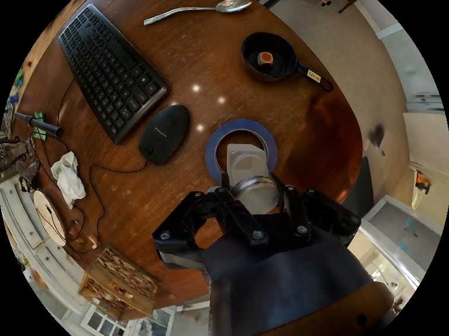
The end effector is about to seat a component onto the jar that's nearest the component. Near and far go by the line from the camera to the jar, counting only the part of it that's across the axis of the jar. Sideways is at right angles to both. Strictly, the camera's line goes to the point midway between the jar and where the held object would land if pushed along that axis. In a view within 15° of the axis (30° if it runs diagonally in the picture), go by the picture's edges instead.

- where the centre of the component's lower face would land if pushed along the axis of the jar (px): (251, 189)
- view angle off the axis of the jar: 19 degrees
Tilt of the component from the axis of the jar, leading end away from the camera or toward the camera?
toward
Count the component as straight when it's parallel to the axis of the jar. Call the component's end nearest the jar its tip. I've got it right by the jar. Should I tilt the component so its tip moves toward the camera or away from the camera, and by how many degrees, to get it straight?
Tip away from the camera, 19°
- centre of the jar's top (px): (250, 174)
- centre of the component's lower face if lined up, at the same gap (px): (253, 179)
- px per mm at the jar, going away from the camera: 1.0
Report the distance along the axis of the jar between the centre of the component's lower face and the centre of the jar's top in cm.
Unclear from this far: about 0.90 to 2.50 cm. A closer look would settle it.
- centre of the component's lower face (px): (253, 194)
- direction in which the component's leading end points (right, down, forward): [-0.07, -0.56, 0.83]
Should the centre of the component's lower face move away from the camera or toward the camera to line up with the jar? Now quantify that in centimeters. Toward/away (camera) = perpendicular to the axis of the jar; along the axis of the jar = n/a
toward, 1.40 cm
